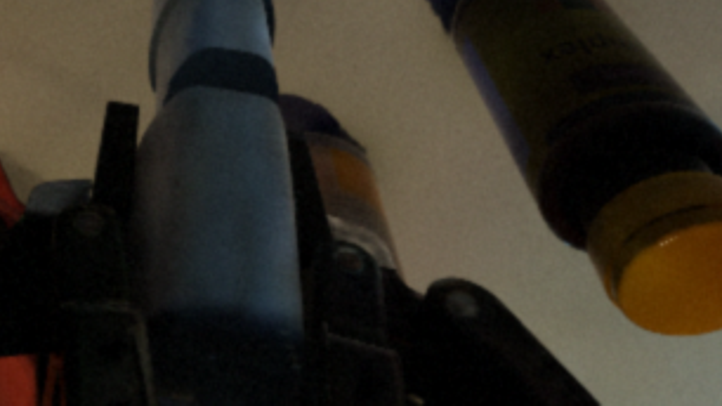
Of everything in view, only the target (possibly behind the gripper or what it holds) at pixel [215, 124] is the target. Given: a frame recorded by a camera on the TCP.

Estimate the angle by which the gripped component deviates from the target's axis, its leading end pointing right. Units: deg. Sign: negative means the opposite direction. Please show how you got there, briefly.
Leading end at (207, 168)
30 mm back along its center line: (205, 307)
If it were straight, that would be at (212, 298)
The difference has a component of 7.9 px left
At about 5.82 px/mm, that's 7.9 / 5.82 = 1.4 mm
Its rear end leans asin(1.4 / 30) = 3° that way, so its leading end points right
So: 3
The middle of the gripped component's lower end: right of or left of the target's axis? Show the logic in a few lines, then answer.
Leading end at (207, 168), target at (215, 124)
Gap along the axis ≈ 11.5 mm
Pushed straight on, it lands at (205, 130)
Its miss has a component of 9.5 px left
Scale that way ≈ 4.6 px/mm
Offset = 9.5 / 4.6 = 2.1 mm
So: left
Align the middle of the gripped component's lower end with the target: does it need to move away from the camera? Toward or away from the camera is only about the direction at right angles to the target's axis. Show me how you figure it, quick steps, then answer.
Leading end at (207, 168), target at (215, 124)
Gap along the axis ≈ 11.5 mm
Pushed straight on, it lands at (205, 130)
Its miss has a component of 5.3 px away from the camera
Scale that way ≈ 3.59 px/mm
Offset = 5.3 / 3.59 = 1.5 mm
So: no
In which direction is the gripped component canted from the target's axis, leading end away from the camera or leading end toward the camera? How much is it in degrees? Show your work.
If it were straight, the gripped component would be seen about 44° from end-on
It's seen about 49° from end-on
Its rear end leans 49 - 44 = 5° away from the camera, so its leading end points toward the camera
So: toward, 5 degrees
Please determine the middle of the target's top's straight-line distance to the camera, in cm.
18.0 cm
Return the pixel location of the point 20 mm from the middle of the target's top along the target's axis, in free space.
(219, 194)
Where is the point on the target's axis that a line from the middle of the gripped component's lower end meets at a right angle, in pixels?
(217, 162)
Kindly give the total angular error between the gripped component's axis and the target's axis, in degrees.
6 degrees
